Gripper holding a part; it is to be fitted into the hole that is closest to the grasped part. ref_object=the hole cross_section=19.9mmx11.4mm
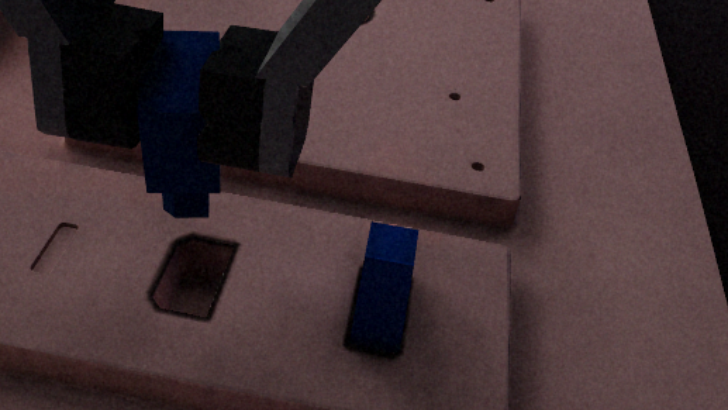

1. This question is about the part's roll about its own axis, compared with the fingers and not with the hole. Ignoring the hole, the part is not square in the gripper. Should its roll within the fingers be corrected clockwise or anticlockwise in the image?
Clockwise
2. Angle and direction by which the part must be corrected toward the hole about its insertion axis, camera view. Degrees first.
16° clockwise
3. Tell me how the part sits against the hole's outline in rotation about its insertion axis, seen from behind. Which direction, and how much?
Counterclockwise, 16 degrees
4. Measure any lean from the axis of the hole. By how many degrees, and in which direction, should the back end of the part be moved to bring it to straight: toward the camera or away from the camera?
5°, away from the camera
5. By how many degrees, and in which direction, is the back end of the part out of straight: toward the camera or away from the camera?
5°, toward the camera
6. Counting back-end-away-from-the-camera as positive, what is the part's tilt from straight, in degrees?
-5 degrees
